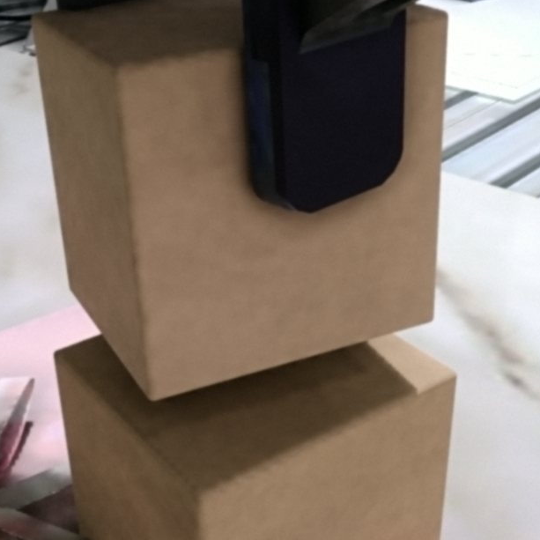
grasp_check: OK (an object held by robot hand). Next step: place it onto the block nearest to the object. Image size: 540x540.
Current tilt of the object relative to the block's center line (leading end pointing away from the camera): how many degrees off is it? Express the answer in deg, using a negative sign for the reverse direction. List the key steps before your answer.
Leading end at (241, 306)
30 mm back along its center line: (232, 134)
If it were straight, that would be at (236, 137)
The difference has a component of 3.8 px away from the camera
At about 2.38 px/mm, that's 3.8 / 2.38 = 1.6 mm
Its back end leans asin(1.6 / 30) = 3° that way, so its leading end points towards the camera
Answer: -3
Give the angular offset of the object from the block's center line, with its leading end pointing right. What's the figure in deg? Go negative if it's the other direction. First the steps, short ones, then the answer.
Leading end at (241, 306)
30 mm back along its center line: (232, 134)
If it were straight, that would be at (236, 137)
The difference has a component of 3.8 px left
At about 6.53 px/mm, that's 3.8 / 6.53 = 0.6 mm
Its back end leans asin(0.6 / 30) = 1° that way, so its leading end points right
Answer: 1
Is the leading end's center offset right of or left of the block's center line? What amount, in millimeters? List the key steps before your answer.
Leading end at (241, 306), block at (248, 360)
Gap along the axis ≈ 11.0 mm
Pushed straight on, it lands at (243, 360)
Its miss has a component of 4.8 px left
Scale that way ≈ 5.76 px/mm
Offset = 4.8 / 5.76 = 0.8 mm
Answer: 0.8 mm left
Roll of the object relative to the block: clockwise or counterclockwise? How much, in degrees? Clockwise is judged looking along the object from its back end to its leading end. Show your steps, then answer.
Across its leading end, its midline runs from (104, 341) to (366, 273)
Matched to the block, that would run from (115, 353) to (352, 265)
So it's rolled about 10° clockwise
Answer: 10° clockwise
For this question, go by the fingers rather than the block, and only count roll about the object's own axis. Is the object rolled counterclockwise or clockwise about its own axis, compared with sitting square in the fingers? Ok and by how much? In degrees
15° clockwise
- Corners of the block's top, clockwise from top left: (49, 349), (283, 262), (462, 371), (197, 498)
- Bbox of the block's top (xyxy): [49, 262, 462, 498]
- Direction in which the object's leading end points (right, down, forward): [0.07, 0.88, 0.46]
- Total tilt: 3°
